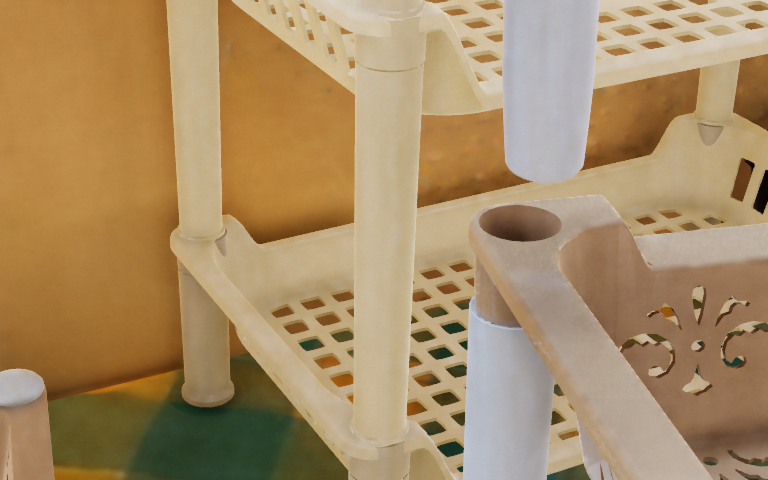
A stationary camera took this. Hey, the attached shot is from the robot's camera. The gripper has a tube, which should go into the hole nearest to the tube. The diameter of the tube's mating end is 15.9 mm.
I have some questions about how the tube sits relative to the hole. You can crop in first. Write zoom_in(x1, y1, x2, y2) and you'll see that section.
zoom_in(380, 0, 730, 350)
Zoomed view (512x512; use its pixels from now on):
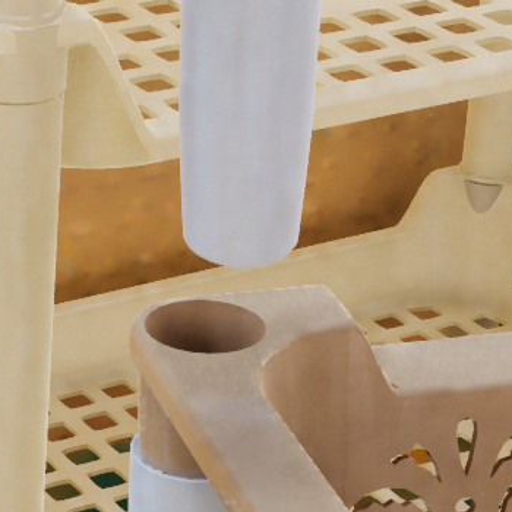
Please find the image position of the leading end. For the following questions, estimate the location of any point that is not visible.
(240, 235)
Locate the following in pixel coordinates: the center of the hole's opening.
(205, 326)
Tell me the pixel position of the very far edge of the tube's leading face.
(242, 204)
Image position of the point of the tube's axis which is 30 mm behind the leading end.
(249, 33)
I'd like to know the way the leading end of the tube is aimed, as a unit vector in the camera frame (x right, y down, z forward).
[0.03, 0.80, 0.60]
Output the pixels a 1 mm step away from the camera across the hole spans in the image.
3.3
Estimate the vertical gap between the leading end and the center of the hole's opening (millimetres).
13.2 mm
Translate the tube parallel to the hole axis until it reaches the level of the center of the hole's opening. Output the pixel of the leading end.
(234, 325)
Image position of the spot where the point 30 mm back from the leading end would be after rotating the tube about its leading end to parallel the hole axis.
(255, 17)
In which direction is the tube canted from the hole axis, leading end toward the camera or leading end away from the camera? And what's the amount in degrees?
Away, 10.1 degrees
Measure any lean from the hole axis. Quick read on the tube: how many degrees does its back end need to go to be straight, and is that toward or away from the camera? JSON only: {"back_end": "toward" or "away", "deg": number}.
{"back_end": "away", "deg": 10.1}
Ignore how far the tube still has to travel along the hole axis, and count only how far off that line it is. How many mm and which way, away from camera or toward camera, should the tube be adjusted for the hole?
0.9 mm toward the camera.
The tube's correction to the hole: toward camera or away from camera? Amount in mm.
Toward camera, 0.9 mm.
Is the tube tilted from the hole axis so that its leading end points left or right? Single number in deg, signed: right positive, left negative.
1.4
